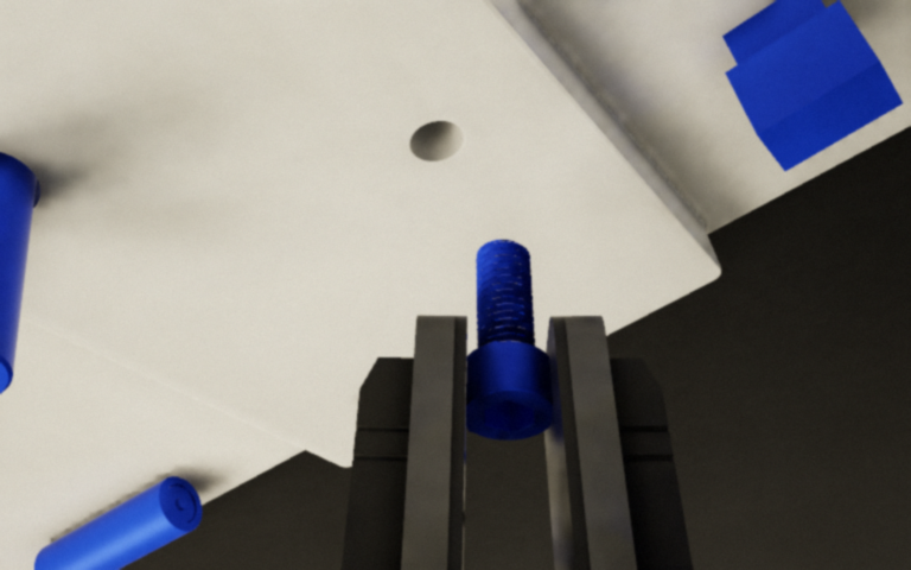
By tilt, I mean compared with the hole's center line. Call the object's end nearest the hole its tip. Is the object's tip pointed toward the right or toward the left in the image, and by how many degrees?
Toward the right, 10°

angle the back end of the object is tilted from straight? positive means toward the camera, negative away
+3°

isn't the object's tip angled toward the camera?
no

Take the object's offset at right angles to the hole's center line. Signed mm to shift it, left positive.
5.9 mm
